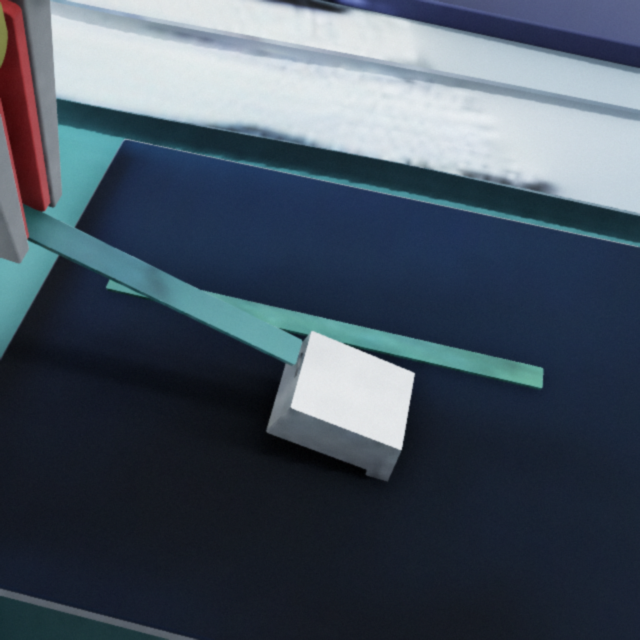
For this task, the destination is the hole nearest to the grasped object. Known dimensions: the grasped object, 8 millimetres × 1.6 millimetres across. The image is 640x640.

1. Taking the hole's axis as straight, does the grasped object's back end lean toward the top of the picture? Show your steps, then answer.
Leading end at (298, 353)
50 mm back along its center line: (128, 271)
If it were straight, that would be at (123, 283)
The difference has a component of 12.8 px toward the top of the picture
At about 3.9 px/mm, that's 12.8 / 3.9 = 3.3 mm
Its back end leans asin(3.3 / 50) = 4° that way, so its leading end points toward the bottom of the picture
=> yes
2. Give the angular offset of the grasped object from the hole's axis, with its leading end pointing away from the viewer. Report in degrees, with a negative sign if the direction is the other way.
+6
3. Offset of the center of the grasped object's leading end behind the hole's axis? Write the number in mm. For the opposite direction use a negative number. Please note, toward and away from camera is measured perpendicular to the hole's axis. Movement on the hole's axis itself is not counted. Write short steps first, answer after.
Leading end at (298, 353), hole at (298, 363)
Gap along the axis ≈ 2.1 mm
Pushed straight in, it lands at (305, 356)
Its miss has a component of 3.0 px toward the viewer
Scale that way ≈ 0.73 px/mm
Offset = 3.0 / 0.73 = 4.1 mm
=> -4.1
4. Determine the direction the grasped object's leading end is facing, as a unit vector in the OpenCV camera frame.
[0.85, 0.43, 0.30]
